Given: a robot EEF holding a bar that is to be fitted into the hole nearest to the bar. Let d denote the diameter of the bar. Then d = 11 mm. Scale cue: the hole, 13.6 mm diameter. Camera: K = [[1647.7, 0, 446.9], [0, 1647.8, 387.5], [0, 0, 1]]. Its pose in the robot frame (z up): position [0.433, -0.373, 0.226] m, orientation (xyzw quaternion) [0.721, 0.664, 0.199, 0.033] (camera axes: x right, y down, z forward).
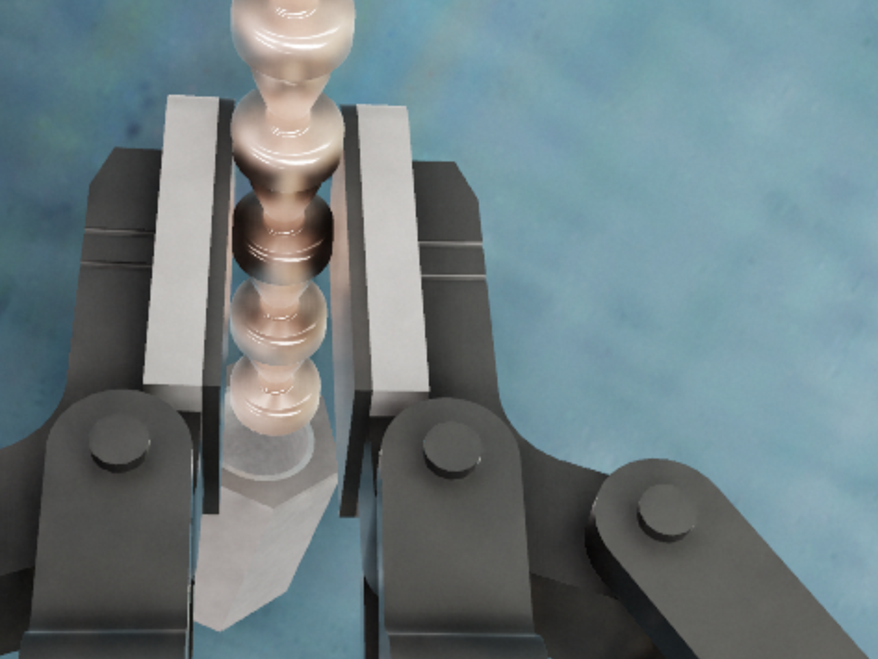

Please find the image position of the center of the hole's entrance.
(255, 431)
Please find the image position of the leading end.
(274, 399)
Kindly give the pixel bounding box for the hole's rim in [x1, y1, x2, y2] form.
[202, 390, 307, 475]
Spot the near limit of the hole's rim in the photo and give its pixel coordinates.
(240, 470)
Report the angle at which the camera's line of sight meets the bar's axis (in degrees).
31
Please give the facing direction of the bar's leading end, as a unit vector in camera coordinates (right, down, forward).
[-0.11, 0.52, 0.85]
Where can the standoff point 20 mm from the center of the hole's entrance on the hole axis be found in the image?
(297, 327)
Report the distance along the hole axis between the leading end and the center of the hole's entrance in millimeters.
5.9 mm
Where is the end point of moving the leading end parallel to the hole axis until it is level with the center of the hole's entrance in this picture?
(262, 428)
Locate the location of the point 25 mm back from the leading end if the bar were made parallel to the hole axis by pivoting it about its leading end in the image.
(330, 260)
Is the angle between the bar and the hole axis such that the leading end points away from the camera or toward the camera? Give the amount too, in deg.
13 deg away
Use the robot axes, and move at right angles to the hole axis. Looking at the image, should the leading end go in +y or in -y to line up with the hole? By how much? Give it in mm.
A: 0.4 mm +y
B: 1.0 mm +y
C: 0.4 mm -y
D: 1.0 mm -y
D
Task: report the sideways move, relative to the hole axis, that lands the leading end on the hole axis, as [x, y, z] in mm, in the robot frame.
[0.1, -1.0, 0.6]
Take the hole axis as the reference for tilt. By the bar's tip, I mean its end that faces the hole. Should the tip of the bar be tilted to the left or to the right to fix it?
The tip should be tilted to the left.
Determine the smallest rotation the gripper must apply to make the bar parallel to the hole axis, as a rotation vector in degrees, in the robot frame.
[-9, -7, -11]
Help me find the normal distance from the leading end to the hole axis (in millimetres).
1.1
